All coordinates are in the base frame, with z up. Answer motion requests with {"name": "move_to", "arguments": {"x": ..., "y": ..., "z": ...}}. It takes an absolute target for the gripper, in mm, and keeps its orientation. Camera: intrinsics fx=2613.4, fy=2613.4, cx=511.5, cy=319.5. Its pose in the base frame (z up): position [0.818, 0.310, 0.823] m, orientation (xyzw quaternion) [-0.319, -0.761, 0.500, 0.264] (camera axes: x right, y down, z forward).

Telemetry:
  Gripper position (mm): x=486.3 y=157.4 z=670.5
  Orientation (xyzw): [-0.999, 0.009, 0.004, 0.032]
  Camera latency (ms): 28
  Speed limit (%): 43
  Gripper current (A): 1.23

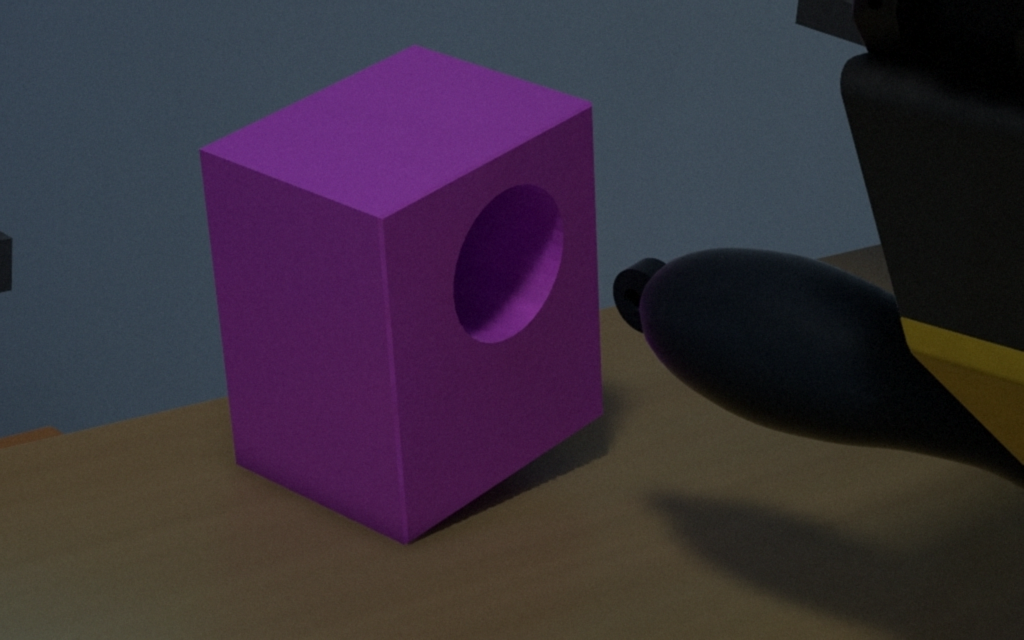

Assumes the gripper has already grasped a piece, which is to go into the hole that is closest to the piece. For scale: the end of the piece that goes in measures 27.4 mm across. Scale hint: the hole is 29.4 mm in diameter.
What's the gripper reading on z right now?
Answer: 670.5 mm
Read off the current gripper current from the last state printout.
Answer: 1.23 A
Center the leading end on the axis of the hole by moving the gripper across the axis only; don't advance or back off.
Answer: {"name": "move_to", "arguments": {"x": 484.9, "y": 157.4, "z": 666.3}}
